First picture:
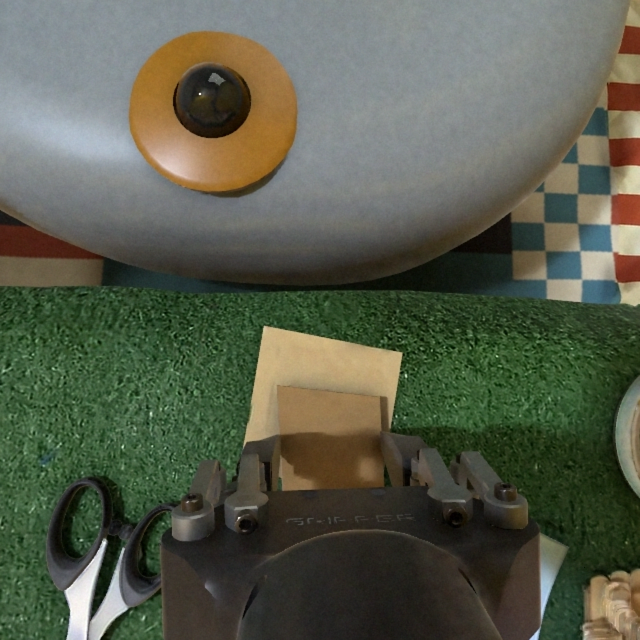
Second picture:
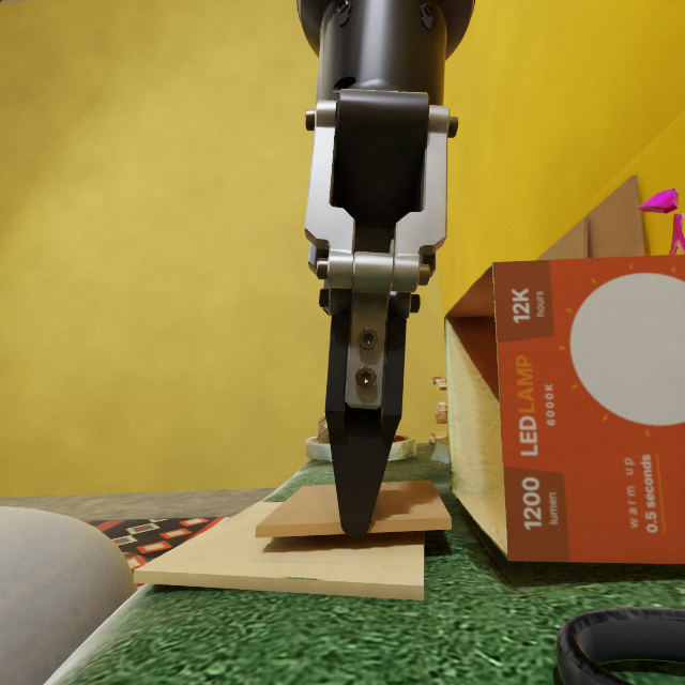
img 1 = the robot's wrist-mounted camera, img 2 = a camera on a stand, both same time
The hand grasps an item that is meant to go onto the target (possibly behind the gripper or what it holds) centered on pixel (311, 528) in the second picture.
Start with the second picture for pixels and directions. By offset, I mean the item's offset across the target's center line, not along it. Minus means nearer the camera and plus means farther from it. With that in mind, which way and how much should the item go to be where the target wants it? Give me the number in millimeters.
-2.3 mm

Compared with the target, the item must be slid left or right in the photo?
Left

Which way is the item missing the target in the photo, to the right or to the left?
It's missing it to the right.
